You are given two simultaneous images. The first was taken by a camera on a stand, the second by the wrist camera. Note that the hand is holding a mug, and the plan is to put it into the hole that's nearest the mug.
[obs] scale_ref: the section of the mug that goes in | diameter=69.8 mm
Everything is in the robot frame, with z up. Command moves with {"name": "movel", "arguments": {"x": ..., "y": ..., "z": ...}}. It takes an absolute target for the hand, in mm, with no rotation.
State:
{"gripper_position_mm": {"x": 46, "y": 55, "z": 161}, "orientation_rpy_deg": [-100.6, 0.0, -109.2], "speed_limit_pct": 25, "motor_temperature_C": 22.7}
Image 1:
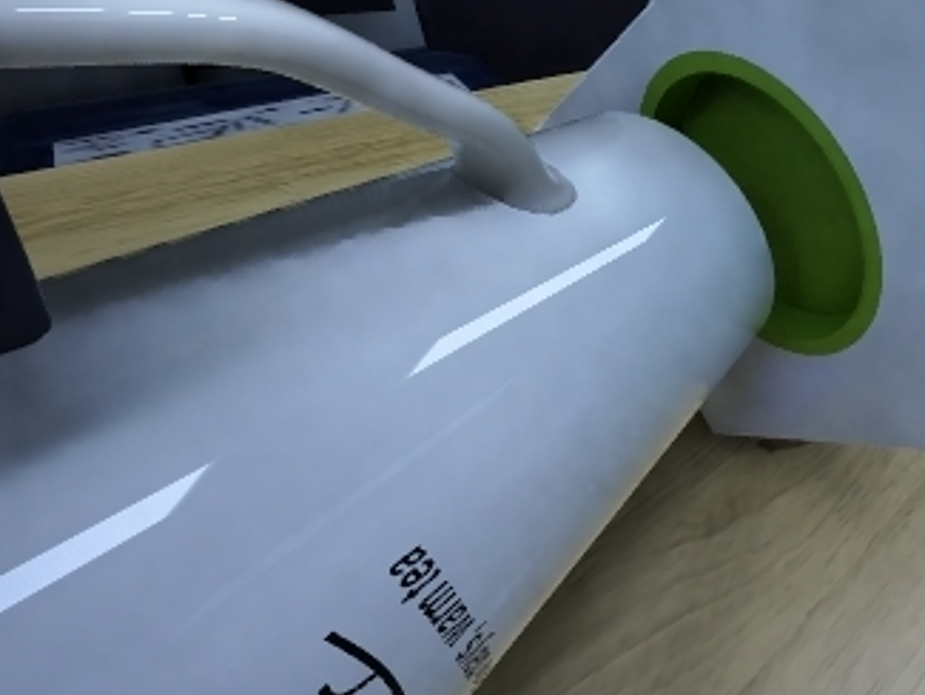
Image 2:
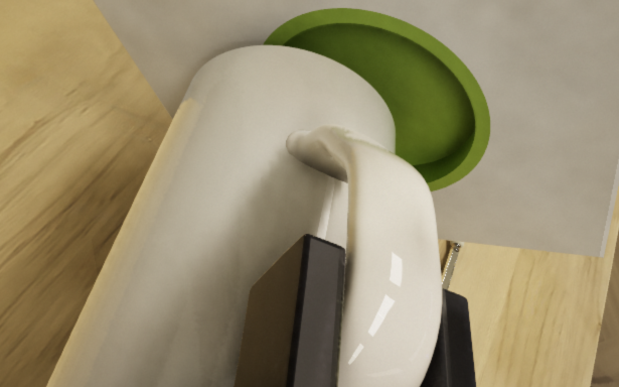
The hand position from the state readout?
{"x": 46, "y": 55, "z": 161}

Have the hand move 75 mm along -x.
{"name": "movel", "arguments": {"x": -29, "y": 55, "z": 161}}
